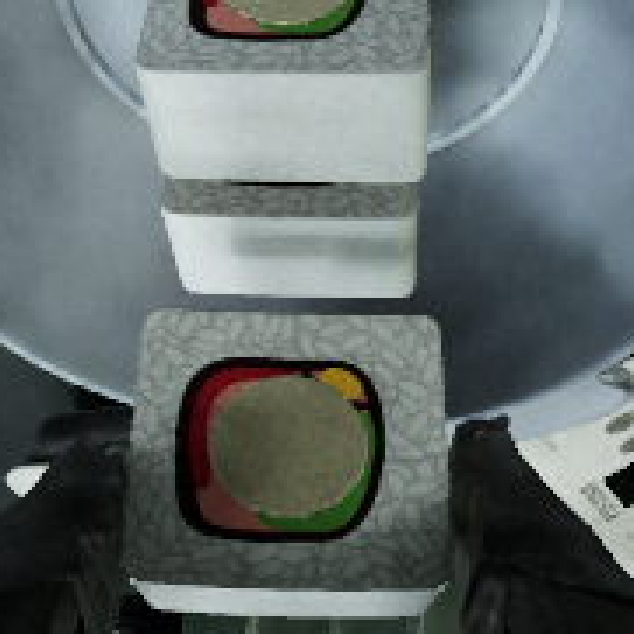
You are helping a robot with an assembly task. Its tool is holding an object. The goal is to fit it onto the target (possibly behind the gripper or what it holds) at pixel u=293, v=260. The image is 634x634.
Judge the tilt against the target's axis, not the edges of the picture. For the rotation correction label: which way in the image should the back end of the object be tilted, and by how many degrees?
Left, 3°

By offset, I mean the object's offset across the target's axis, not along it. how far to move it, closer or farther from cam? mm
farther, 16 mm

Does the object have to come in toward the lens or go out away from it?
out

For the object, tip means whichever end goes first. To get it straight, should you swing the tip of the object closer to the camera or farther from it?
farther

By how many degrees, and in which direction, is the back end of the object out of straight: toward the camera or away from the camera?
5°, away from the camera
